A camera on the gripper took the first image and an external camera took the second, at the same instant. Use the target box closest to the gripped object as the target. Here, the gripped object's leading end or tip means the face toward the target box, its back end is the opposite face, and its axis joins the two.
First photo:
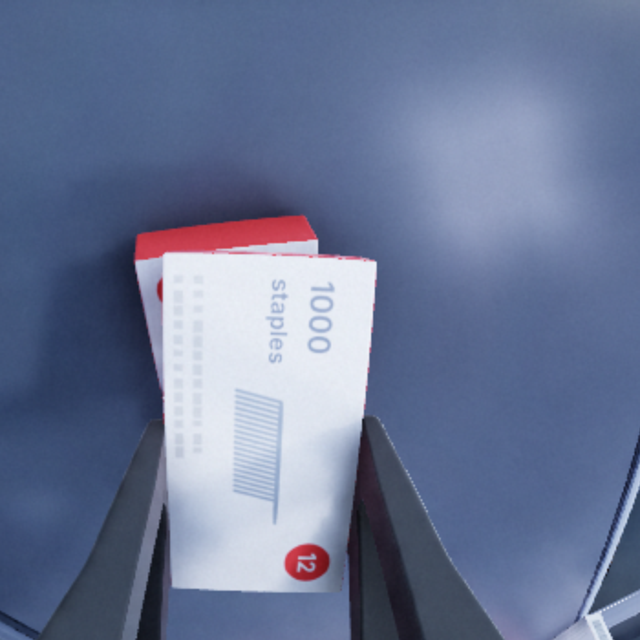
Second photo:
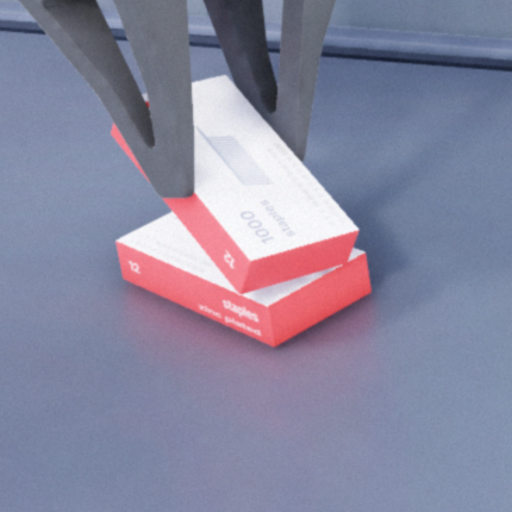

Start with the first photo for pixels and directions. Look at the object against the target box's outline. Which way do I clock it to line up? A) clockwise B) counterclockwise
B
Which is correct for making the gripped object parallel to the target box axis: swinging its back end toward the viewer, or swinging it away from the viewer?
away
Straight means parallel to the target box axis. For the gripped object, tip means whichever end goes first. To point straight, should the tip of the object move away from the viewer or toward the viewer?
toward
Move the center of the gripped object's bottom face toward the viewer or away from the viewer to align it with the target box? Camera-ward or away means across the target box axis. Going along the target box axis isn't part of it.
away
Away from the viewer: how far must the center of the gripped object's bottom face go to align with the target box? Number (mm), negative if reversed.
3
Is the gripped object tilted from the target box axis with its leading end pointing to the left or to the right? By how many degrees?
4.3 degrees right
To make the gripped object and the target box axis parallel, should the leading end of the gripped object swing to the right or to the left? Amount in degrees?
4.3 degrees left
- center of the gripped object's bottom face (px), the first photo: (262, 419)
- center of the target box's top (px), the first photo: (238, 380)
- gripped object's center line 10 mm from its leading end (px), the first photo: (262, 437)
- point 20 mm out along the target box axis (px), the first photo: (250, 442)
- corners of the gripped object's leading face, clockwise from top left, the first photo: (173, 249), (363, 257), (334, 560), (178, 555)
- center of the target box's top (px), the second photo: (237, 245)
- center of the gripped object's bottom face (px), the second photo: (227, 198)
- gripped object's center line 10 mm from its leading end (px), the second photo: (235, 171)
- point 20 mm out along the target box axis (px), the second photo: (226, 181)
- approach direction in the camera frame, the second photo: [0.16, 0.89, 0.44]
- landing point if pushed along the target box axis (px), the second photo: (236, 252)
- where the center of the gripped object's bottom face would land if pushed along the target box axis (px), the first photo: (250, 367)
